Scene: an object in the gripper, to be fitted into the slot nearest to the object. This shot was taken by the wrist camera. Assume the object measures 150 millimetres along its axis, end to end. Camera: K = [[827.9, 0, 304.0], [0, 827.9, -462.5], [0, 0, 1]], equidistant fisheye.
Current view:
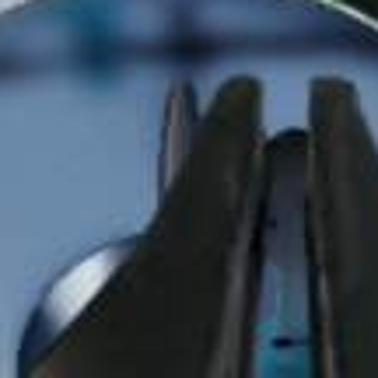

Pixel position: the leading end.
[303, 334]
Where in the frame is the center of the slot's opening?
[294, 339]
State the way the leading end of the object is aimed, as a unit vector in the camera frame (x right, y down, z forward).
[0.00, 0.91, 0.42]
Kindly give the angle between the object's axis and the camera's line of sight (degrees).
10
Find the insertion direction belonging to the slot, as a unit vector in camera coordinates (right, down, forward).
[-0.07, 1.00, -0.05]
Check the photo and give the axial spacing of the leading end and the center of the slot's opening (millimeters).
2
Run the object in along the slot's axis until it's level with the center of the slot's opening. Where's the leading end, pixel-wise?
[302, 338]
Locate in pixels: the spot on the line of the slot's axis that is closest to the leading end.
[295, 335]
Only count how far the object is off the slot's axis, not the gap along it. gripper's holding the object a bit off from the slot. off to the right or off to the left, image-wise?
to the right
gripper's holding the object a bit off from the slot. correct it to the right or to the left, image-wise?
to the left
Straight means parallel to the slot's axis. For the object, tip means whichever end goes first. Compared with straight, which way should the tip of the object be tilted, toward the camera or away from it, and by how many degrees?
Toward the camera, 28°
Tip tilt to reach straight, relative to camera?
28° toward the camera.
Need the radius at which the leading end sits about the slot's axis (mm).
2
